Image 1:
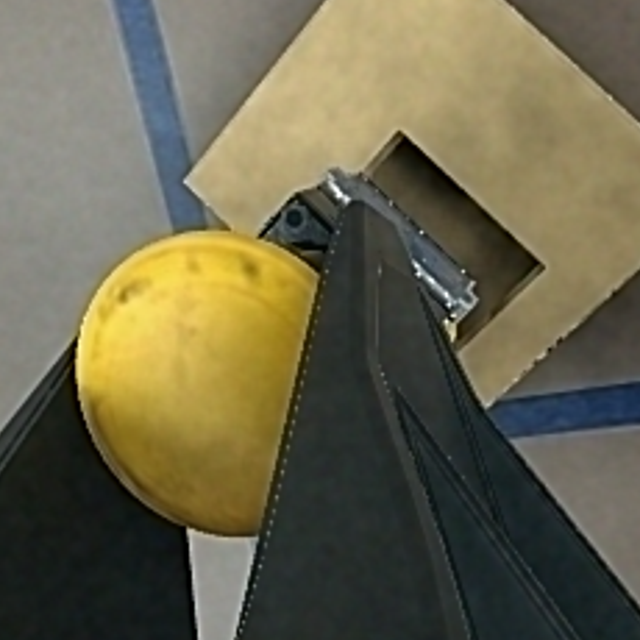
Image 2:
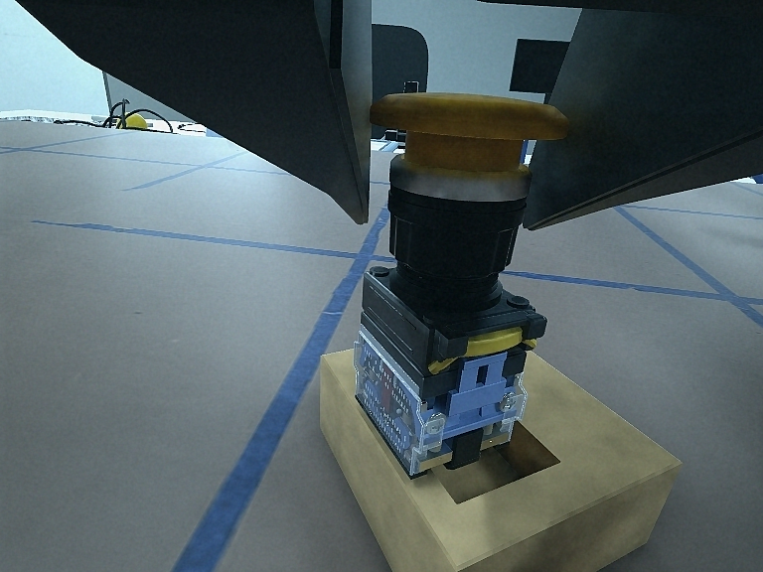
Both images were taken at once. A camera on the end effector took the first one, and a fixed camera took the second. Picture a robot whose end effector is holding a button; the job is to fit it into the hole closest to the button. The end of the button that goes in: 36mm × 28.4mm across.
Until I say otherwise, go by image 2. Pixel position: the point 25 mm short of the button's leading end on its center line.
(438,338)
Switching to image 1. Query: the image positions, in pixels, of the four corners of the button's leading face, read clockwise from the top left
(354,165), (481,285), (385,381), (267,266)
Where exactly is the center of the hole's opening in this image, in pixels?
(417,254)
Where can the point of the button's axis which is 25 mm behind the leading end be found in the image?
(334,301)
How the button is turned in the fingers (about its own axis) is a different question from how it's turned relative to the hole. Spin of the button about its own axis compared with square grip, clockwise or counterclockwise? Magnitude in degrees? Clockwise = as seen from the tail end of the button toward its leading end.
Counterclockwise, 25 deg
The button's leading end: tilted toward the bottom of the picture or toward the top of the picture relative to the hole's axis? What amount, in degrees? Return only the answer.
Down, 1 deg
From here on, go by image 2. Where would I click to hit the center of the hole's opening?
(463,427)
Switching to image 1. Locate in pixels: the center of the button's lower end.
(370,275)
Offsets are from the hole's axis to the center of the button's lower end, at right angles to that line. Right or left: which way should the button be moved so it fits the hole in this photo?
right
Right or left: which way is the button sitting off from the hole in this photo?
left
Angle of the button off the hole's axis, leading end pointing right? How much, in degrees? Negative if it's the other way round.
0
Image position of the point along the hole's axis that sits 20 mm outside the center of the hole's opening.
(396,275)
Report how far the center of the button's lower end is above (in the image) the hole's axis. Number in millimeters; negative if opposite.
-4
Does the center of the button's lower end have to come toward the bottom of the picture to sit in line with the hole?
No
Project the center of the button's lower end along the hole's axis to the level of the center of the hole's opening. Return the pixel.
(373,273)
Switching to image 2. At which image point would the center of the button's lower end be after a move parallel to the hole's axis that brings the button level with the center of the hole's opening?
(426,427)
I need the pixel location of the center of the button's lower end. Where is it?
(427,420)
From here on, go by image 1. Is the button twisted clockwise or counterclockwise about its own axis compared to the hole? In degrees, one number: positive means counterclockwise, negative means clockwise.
0
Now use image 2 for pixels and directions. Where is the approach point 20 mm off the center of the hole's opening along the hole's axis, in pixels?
(474,365)
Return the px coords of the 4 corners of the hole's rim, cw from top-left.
(379,398), (468,374), (561,462), (456,504)
